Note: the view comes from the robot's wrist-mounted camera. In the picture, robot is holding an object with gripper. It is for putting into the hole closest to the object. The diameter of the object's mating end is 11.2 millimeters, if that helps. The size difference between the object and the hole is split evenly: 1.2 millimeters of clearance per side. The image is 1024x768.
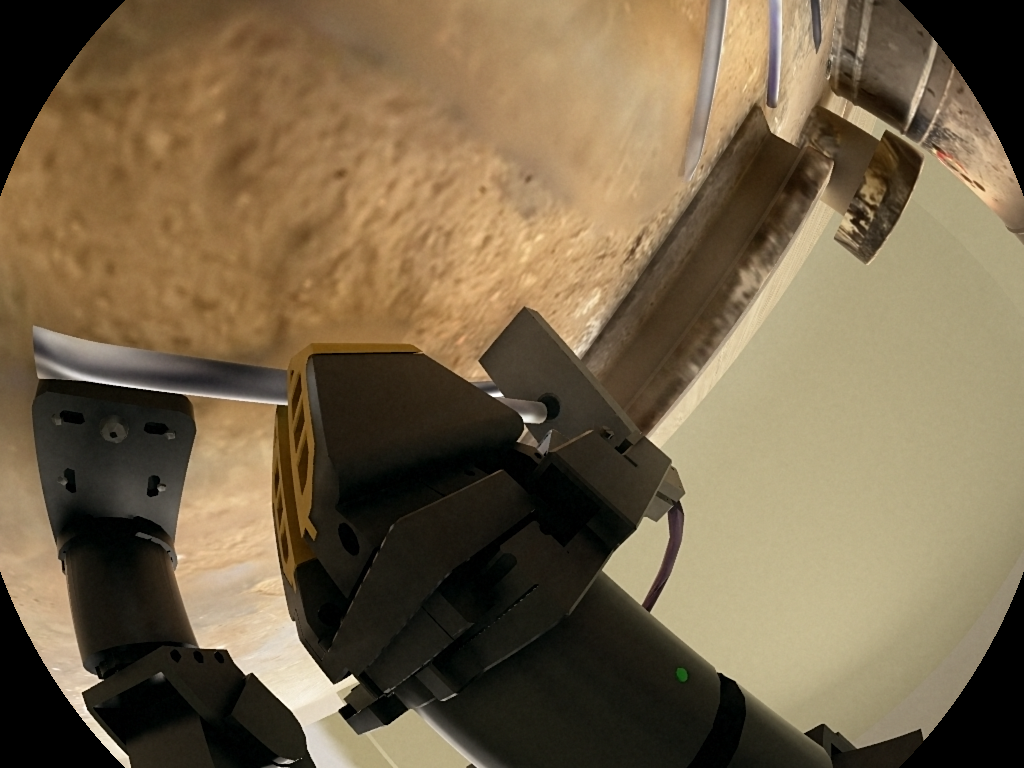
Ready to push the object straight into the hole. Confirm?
No. Swing the object's back end 5 degrees down in the image and 9 degrees closer to the camera, pivoting on its leading end. Move the object 2 mm up in the image. Then push it straight in.
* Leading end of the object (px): [538, 412]
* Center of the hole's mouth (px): [548, 407]
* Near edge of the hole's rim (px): [560, 407]
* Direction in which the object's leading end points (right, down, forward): [0.68, 0.11, 0.72]
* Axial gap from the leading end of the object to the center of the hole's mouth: 10 mm
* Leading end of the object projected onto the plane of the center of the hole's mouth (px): [548, 412]
